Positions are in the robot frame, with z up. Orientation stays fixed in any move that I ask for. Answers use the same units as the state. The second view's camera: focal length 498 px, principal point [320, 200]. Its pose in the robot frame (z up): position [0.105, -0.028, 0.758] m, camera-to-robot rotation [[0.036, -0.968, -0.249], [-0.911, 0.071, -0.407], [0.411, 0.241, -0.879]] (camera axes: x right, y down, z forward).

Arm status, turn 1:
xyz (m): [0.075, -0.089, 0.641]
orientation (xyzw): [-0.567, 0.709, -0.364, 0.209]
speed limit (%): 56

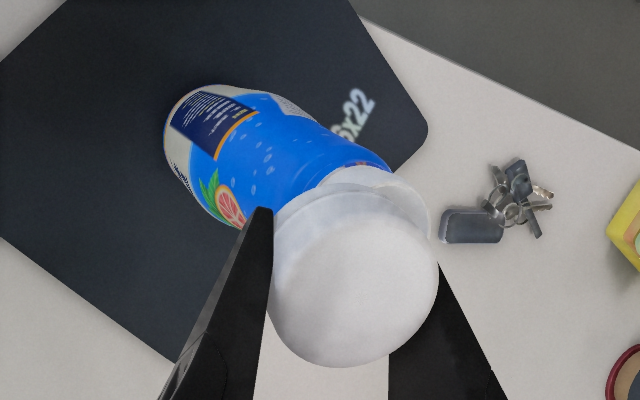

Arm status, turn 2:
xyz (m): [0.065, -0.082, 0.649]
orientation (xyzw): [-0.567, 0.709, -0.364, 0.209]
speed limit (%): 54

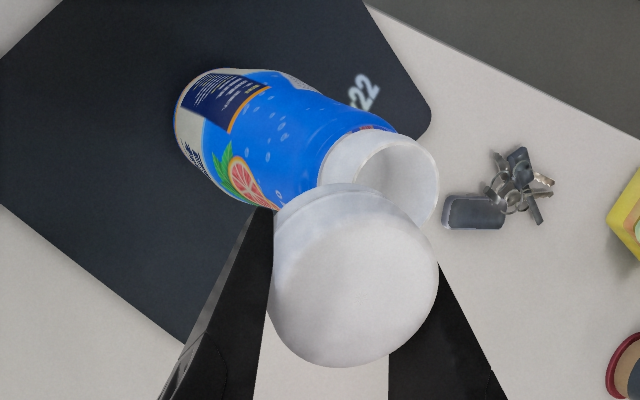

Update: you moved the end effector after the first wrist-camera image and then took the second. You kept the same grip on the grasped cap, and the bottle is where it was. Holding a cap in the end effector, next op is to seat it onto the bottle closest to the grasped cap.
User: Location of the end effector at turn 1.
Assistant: [0.075, -0.089, 0.641]

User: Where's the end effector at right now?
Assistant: [0.065, -0.082, 0.649]
